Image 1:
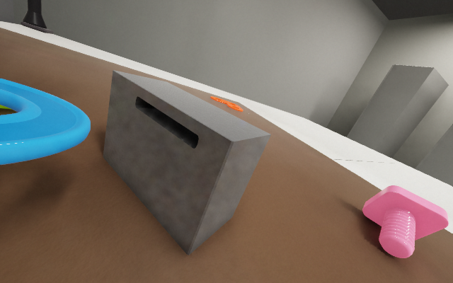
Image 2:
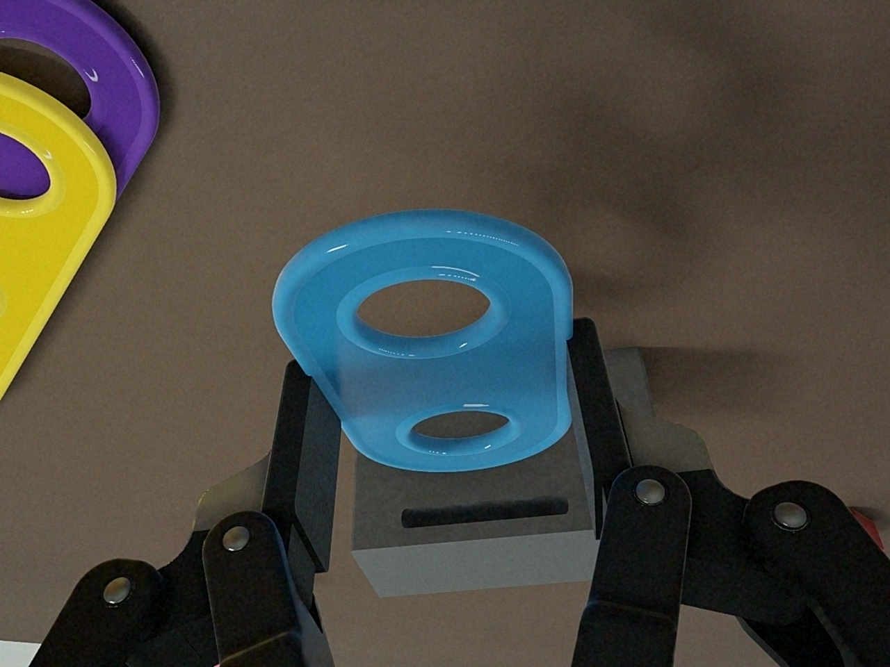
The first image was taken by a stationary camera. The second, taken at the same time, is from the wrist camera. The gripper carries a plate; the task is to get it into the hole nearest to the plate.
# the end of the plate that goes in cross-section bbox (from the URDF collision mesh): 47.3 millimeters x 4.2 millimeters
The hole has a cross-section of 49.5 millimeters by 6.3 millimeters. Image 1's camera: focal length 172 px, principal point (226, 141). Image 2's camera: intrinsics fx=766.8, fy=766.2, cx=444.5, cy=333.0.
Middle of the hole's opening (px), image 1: (162, 119)
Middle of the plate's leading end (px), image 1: (85, 117)
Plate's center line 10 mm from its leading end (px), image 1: (43, 112)
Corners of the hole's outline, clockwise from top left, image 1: (136, 95), (199, 136), (195, 150), (134, 106)
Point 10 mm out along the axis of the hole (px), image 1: (142, 119)
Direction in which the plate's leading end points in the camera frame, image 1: [0.50, 0.02, 0.87]
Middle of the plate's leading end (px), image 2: (473, 463)
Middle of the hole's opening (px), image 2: (483, 511)
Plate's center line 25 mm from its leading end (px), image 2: (461, 427)
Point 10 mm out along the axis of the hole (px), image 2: (480, 496)
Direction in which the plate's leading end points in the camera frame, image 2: [0.15, 0.49, 0.86]
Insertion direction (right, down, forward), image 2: [0.15, 0.61, 0.78]
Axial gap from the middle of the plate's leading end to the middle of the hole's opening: 30.0 mm
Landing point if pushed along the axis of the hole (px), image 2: (485, 512)
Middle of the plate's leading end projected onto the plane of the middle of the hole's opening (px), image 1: (162, 118)
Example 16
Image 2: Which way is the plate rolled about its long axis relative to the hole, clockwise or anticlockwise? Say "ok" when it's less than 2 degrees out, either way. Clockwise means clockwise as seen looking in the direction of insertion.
ok
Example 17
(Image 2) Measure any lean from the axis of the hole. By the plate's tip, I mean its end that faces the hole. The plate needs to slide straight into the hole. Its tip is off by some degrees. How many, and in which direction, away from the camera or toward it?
8 degrees, away from the camera.
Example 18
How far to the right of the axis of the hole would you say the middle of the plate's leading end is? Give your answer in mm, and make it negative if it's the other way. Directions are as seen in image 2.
0.4
